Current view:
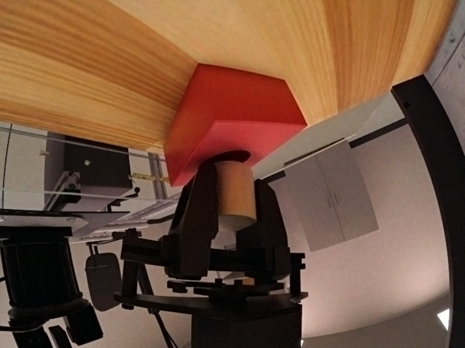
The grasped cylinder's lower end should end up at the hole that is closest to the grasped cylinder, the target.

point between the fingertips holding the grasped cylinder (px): [229, 181]

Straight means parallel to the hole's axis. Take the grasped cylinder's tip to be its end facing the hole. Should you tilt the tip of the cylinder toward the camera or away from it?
toward

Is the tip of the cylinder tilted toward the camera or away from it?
away
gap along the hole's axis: 0.007 m
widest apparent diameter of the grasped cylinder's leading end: 49 px
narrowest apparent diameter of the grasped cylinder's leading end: 26 px
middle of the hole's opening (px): [224, 162]

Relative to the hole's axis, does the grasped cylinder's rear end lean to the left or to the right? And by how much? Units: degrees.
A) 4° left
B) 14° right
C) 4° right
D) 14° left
D

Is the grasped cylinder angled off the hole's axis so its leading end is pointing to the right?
yes
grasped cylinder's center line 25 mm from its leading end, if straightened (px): [240, 216]
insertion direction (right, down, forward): [-0.28, -0.93, 0.25]
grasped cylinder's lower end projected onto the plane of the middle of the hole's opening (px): [225, 163]
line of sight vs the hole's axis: 72°
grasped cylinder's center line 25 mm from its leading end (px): [228, 215]
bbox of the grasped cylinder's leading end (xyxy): [203, 160, 252, 185]
